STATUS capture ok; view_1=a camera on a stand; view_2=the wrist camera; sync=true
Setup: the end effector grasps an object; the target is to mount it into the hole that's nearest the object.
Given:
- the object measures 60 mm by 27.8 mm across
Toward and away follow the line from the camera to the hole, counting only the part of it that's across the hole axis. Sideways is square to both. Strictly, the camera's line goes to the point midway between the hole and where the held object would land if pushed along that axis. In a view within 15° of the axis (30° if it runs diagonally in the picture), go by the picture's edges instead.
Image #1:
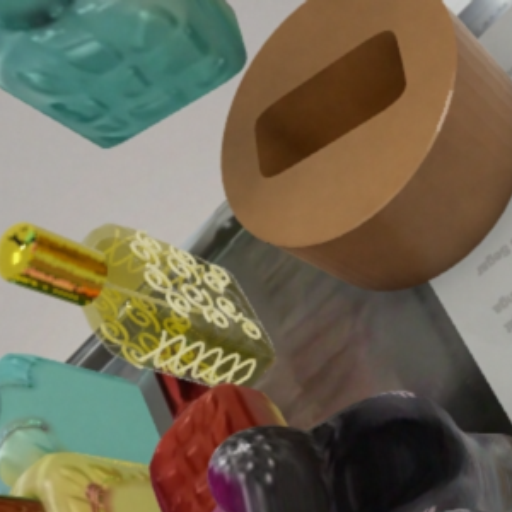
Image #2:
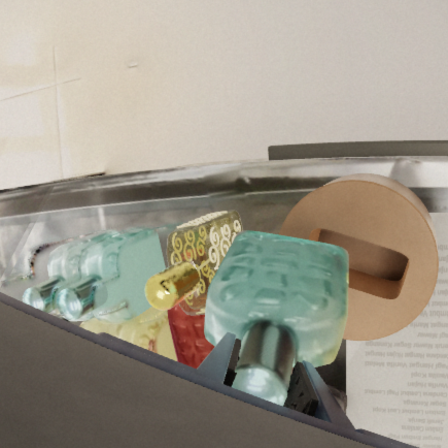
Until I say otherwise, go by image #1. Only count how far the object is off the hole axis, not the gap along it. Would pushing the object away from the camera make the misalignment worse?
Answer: Yes
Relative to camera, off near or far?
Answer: Far
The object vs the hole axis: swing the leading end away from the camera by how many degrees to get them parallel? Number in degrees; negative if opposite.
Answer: -13
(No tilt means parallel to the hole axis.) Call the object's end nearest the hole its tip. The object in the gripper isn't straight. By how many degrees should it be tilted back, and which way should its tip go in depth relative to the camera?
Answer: 13°, tip toward the camera
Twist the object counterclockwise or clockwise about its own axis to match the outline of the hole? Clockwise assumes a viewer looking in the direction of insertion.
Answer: Clockwise
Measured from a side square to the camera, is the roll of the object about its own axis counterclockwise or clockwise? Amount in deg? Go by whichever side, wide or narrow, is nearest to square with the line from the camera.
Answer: 31° clockwise
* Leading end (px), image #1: (167, 81)
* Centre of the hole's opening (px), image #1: (324, 106)
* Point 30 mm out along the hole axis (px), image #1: (266, 62)
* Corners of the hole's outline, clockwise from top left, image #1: (252, 116), (393, 22), (409, 95), (261, 185)
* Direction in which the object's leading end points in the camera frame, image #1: [0.44, 0.18, 0.88]
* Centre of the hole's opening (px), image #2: (355, 263)
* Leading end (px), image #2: (290, 260)
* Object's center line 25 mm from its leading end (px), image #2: (284, 282)
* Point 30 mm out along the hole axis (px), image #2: (347, 277)
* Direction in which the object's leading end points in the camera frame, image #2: [0.17, -0.49, 0.86]
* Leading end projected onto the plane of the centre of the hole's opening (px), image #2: (309, 242)
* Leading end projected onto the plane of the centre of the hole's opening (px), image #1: (257, 139)
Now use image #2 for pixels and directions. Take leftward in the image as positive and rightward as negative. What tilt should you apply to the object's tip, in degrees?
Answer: -9°
